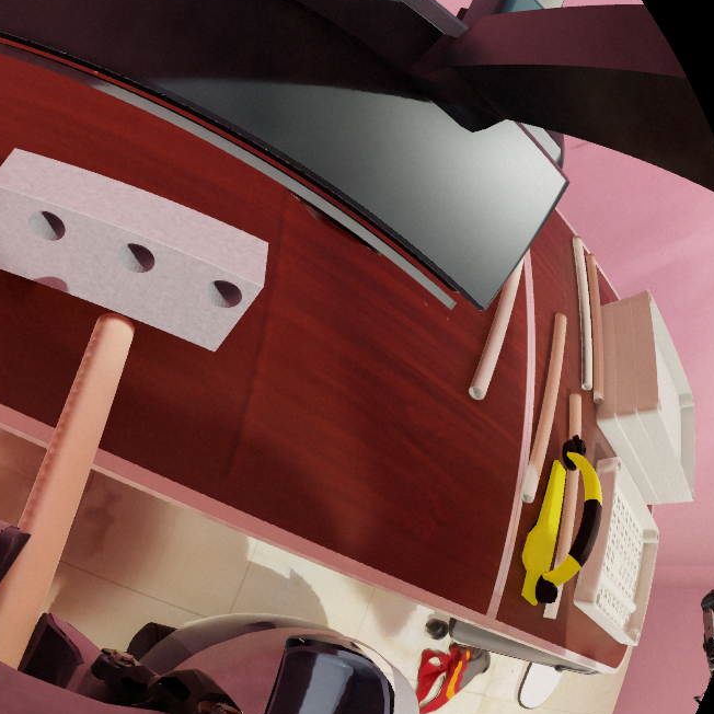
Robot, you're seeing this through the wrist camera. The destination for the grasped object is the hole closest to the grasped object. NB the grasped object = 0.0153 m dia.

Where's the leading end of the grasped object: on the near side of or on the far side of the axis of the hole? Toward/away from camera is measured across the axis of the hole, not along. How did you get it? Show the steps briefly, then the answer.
Leading end at [115, 327], hole at [135, 258]
Gap along the axis ≈ 34.9 mm
Pushed straight in, it lands at [137, 267]
Its miss has a component of 7.8 px to the far side
Scale that way ≈ 1.6 px/mm
Offset = 7.8 / 1.6 = 4.9 mm
Final answer: far side
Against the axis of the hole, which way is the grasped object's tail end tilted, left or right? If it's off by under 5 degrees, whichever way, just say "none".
none
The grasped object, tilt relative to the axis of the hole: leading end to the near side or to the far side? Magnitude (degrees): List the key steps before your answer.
If it were straight, the grasped object would be seen about 54° from end-on
It's seen about 48° from end-on
Its tail end leans 54 - 48 = 6° to the near side, so its leading end points to the far side
Final answer: far side, 6 degrees
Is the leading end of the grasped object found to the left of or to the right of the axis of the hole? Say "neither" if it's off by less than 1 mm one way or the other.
right
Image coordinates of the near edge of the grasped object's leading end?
[120, 314]
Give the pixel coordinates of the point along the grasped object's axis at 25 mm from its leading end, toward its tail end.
[98, 375]
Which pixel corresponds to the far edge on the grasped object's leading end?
[110, 339]
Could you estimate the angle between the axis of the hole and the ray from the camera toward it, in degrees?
45 degrees
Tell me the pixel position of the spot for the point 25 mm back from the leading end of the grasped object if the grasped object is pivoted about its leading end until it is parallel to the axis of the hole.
[96, 378]
